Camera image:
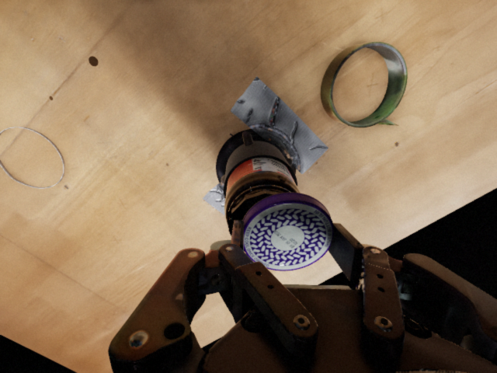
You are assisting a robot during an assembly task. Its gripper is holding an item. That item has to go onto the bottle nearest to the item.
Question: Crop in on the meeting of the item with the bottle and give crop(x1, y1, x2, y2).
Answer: crop(190, 140, 390, 340)
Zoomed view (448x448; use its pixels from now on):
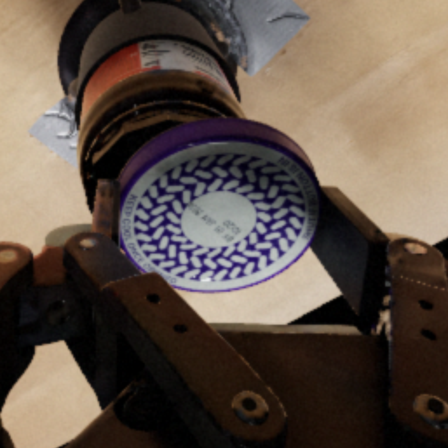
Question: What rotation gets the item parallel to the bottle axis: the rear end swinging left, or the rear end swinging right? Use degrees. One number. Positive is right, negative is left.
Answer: 1
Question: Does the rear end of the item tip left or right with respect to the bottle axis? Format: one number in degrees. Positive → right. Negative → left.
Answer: -1
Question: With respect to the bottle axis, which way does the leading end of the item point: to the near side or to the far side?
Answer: Near side
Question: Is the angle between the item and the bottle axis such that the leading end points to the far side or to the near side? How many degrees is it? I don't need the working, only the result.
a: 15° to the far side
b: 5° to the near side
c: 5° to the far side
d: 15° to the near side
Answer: b
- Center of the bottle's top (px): [172, 196]
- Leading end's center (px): [214, 202]
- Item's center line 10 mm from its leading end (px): [219, 223]
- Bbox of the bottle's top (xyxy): [87, 120, 258, 262]
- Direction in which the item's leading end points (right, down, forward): [-0.01, -0.49, 0.87]
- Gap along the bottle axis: 0.92 cm
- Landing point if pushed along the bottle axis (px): [209, 187]
